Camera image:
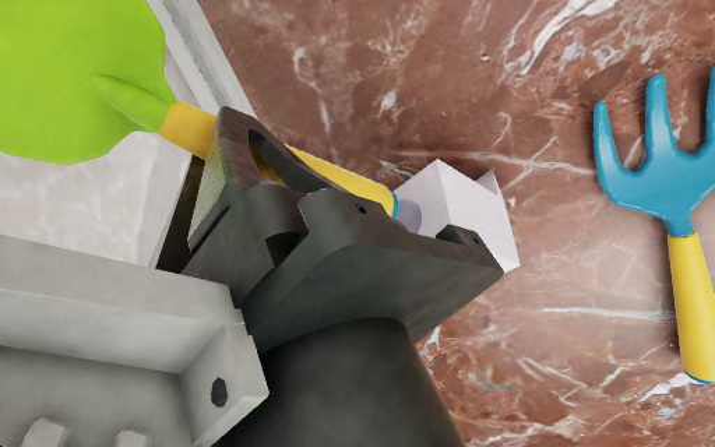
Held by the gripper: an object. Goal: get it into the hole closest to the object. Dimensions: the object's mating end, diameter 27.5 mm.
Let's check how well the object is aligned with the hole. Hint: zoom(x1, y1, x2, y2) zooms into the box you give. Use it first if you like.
zoom(230, 110, 450, 330)
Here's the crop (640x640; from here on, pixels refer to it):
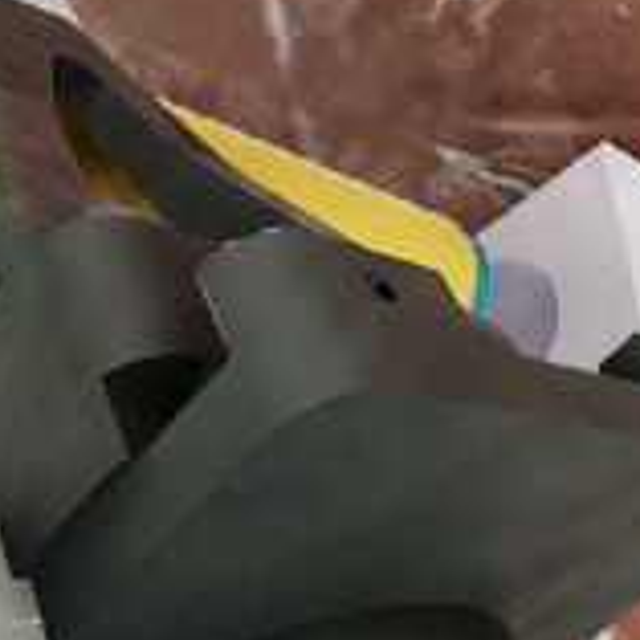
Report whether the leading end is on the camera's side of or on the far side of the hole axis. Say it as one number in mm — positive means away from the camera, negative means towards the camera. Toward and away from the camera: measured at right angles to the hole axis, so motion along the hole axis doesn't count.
3.7
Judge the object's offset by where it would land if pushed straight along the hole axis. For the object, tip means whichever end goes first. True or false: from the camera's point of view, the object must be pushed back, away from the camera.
False
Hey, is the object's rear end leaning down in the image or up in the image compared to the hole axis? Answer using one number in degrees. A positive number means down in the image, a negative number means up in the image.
0
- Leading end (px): (437, 307)
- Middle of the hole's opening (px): (495, 336)
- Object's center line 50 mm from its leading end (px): (185, 191)
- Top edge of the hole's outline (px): (530, 259)
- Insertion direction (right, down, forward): [0.76, 0.32, 0.56]
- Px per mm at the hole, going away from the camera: 3.8
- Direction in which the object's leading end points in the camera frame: [0.75, 0.32, 0.57]
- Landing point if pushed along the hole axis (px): (483, 328)
